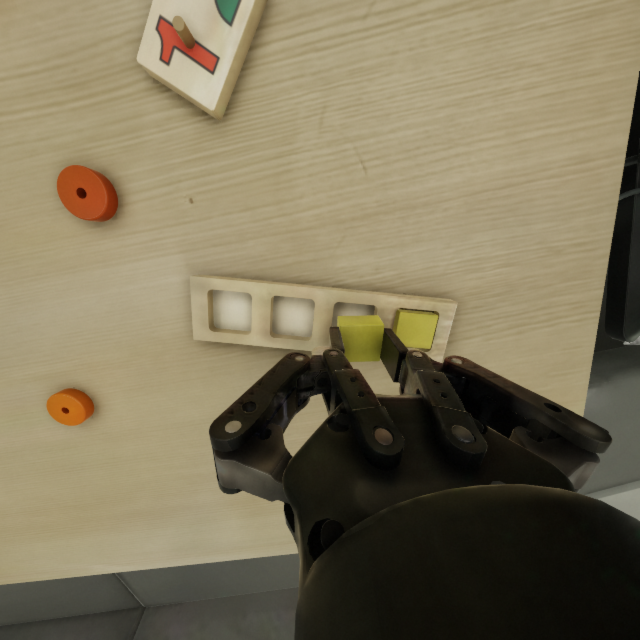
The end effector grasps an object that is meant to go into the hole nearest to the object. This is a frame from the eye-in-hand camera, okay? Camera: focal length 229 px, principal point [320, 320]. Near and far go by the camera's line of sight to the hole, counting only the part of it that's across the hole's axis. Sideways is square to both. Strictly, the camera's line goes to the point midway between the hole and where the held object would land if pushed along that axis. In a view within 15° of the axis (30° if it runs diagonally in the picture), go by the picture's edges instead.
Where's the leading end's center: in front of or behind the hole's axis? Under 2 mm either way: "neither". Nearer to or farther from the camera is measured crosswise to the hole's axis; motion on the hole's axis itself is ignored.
behind
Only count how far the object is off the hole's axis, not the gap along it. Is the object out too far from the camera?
Yes
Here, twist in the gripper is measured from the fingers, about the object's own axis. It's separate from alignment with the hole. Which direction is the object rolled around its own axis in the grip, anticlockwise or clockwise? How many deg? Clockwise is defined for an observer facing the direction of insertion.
2° anticlockwise
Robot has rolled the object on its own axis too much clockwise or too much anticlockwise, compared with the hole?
anticlockwise
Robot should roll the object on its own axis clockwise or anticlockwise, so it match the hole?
clockwise
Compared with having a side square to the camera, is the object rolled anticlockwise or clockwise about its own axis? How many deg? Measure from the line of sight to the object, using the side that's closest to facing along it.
21° clockwise
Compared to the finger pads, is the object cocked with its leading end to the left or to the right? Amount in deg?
0°
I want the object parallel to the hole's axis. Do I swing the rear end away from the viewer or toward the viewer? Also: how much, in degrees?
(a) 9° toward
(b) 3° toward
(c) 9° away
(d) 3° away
a
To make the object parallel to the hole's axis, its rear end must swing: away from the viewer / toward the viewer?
toward
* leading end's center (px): [356, 333]
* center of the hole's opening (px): [353, 324]
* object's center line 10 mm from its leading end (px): [359, 339]
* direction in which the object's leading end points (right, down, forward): [-0.03, -0.42, 0.91]
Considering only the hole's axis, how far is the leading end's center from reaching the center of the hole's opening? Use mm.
Can't tell exactly at this size: roughly 5 to 25 mm. A closer look would settle it.
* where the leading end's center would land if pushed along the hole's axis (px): [354, 327]
